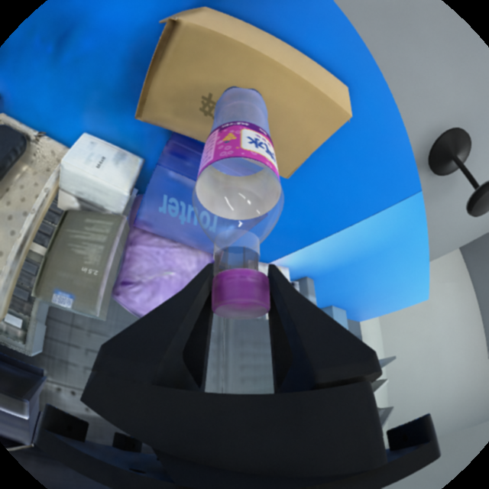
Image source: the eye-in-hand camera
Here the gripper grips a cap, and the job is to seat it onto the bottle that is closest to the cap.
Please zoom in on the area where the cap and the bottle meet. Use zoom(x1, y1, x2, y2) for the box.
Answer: zoom(180, 240, 280, 340)
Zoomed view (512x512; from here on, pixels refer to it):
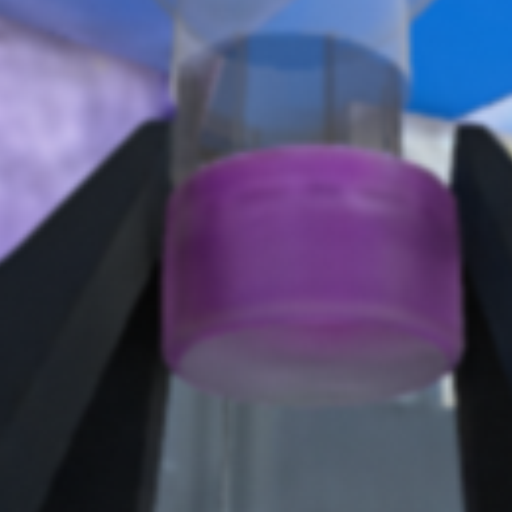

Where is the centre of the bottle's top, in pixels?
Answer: (288, 196)

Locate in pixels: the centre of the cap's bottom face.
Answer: (311, 214)

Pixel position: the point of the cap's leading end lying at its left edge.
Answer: (166, 214)

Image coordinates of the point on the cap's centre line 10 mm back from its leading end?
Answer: (312, 303)

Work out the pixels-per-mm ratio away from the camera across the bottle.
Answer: 3.8

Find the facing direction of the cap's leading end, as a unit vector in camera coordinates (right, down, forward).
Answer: [-0.02, -0.81, 0.59]

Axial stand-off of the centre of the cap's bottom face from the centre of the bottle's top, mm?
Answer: 1 mm

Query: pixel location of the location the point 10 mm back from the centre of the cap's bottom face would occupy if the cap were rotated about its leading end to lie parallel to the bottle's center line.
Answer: (311, 306)

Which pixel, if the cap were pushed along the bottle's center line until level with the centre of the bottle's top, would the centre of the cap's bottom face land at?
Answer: (311, 202)

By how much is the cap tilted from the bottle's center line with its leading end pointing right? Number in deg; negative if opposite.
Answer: -0.8

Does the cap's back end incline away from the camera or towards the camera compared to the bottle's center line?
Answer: Towards

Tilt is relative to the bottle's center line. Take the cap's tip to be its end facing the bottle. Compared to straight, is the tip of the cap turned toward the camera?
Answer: No
